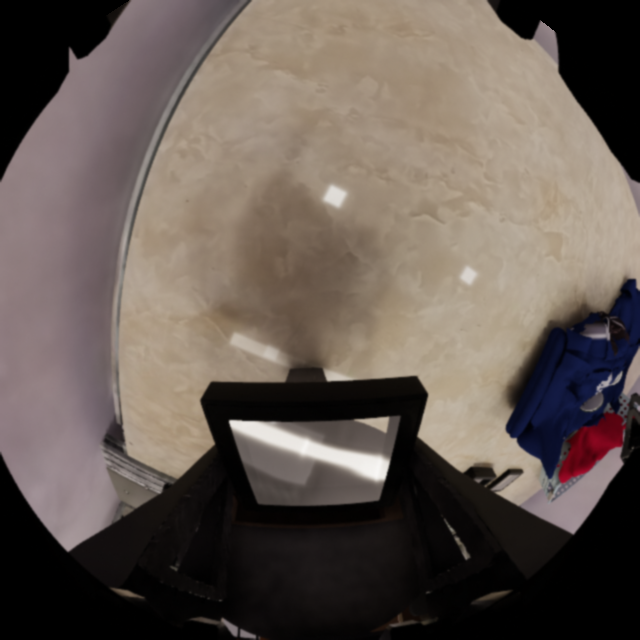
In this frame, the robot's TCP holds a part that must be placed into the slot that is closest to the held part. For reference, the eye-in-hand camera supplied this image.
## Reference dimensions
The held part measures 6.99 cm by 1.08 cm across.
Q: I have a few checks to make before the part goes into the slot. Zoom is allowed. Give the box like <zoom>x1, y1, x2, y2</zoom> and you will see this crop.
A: <zoom>210, 300, 550, 640</zoom>
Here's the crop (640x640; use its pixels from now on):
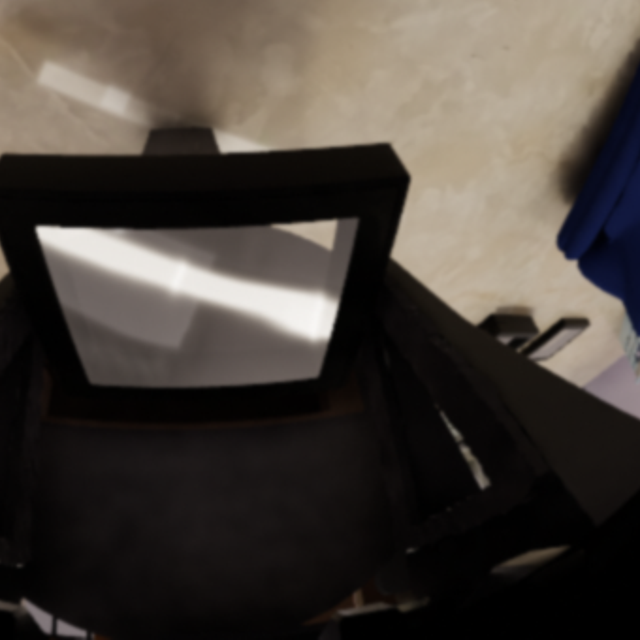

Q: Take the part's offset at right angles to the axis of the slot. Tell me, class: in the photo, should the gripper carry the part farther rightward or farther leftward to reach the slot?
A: It should carry it farther leftward.

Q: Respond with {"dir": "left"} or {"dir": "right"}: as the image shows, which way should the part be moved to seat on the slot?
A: {"dir": "left"}

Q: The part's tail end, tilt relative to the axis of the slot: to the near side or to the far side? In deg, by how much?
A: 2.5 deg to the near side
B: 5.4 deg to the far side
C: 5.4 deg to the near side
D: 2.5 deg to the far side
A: B

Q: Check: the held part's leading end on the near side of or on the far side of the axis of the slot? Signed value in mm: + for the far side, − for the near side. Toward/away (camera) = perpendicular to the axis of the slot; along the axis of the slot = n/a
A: 1.3

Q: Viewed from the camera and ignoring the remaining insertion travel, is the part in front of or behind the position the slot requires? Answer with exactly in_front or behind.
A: behind
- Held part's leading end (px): (204, 384)
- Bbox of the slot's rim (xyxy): [32, 358, 331, 413]
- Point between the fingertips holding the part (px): (200, 290)
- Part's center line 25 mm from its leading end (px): (202, 331)
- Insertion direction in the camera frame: [0.02, 0.90, 0.43]
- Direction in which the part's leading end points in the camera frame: [0.02, 0.94, 0.35]
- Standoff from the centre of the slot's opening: 3.1 mm
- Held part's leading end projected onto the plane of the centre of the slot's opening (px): (204, 388)
